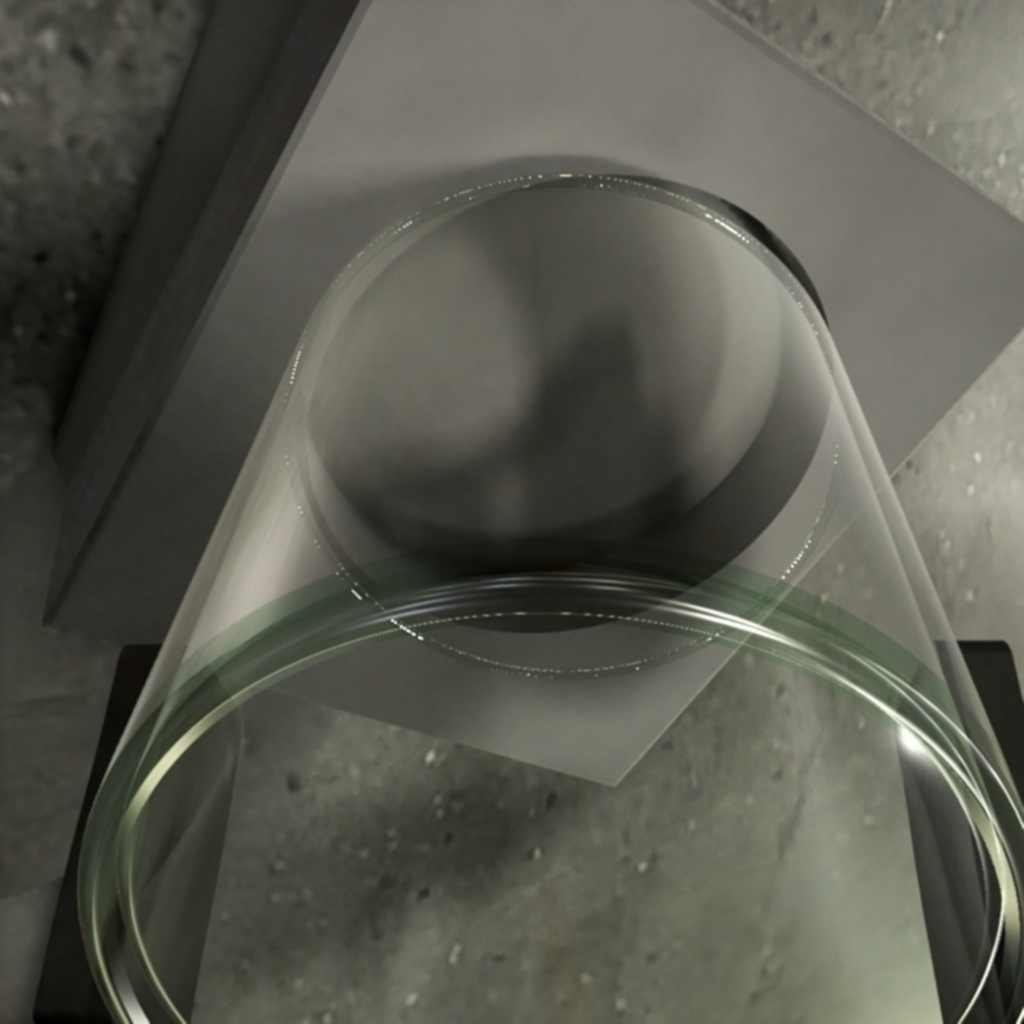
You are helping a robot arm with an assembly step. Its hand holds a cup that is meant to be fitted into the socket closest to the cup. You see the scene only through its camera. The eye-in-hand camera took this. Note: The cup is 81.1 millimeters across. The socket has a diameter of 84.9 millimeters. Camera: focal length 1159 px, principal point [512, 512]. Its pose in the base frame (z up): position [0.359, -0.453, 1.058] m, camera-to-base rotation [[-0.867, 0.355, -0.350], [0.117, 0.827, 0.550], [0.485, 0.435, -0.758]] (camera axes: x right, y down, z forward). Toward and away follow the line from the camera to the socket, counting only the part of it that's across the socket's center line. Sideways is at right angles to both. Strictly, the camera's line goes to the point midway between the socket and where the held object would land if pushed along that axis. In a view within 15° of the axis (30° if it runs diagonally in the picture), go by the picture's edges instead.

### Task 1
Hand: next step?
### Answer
Swing the cup's rear end 10° to the right and 12° away from the viewer, pivoting on its leading end. Shift the cup 3.1 mm to the right and 8.1 mm away from the viewer. Then guide it straight in.

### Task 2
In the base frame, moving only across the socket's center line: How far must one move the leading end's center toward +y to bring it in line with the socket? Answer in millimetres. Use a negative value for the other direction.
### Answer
7.1

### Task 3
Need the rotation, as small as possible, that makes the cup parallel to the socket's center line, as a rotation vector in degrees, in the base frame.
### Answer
[-8, -13, 4]

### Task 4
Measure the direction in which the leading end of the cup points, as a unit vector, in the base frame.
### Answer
[-0.52, 0.06, -0.85]
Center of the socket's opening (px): [577, 434]
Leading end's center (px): [562, 452]
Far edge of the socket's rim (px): [648, 609]
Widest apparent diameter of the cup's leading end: 562 px
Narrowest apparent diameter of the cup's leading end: 500 px
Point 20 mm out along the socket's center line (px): [609, 509]
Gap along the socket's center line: 13.7 mm
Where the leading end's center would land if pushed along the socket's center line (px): [542, 403]
